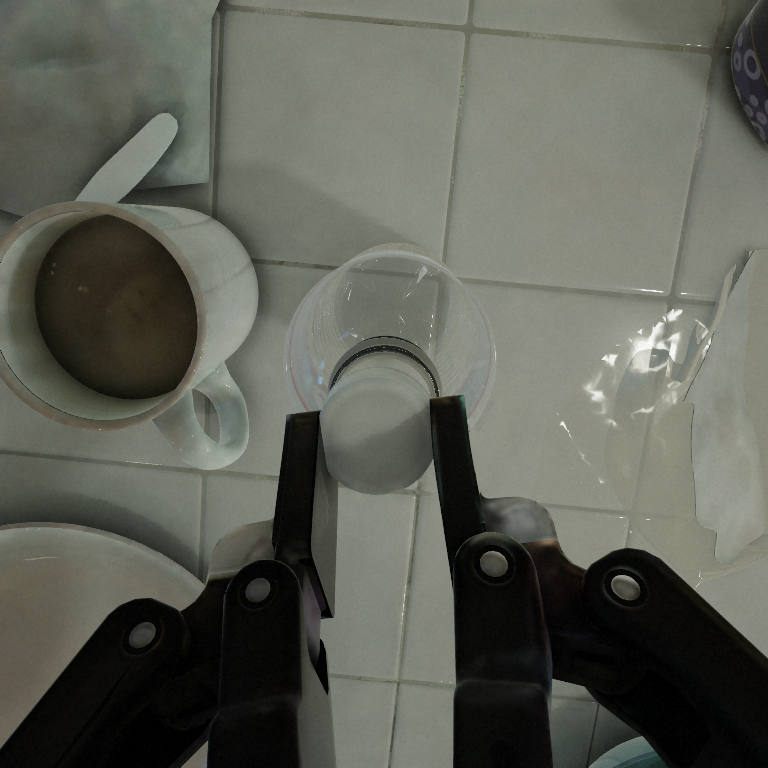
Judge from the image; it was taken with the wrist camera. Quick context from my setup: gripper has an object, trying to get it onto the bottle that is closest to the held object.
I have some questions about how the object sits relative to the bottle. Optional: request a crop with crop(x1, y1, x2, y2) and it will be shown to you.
crop(230, 280, 470, 520)
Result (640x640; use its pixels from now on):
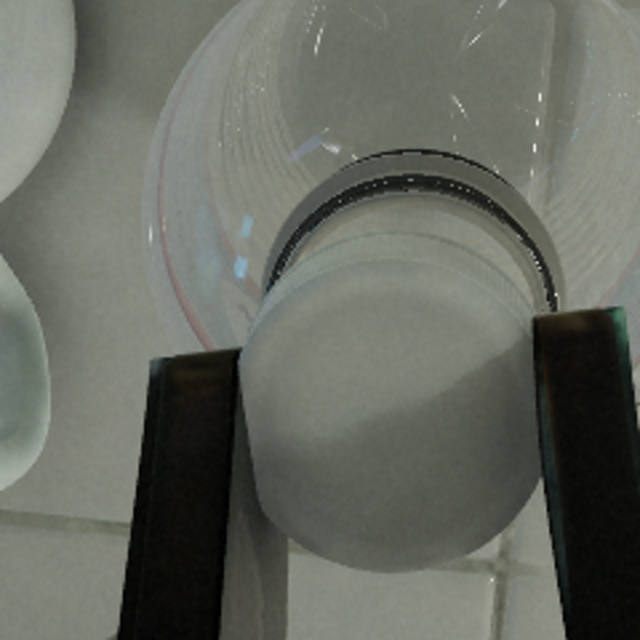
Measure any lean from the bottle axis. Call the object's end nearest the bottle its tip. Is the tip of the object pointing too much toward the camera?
No
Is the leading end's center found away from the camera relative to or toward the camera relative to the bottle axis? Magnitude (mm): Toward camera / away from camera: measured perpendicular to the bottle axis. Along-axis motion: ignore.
away, 3.1 mm
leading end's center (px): (396, 381)
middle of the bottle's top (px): (409, 334)
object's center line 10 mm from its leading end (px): (391, 412)
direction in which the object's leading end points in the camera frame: [0.03, -0.19, 0.98]
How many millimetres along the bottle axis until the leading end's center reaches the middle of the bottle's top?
Hard to tell when looking along the axis: about 0 to 12 mm. A look from the side would help.
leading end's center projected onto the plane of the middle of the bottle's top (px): (398, 368)
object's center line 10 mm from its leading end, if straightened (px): (391, 416)
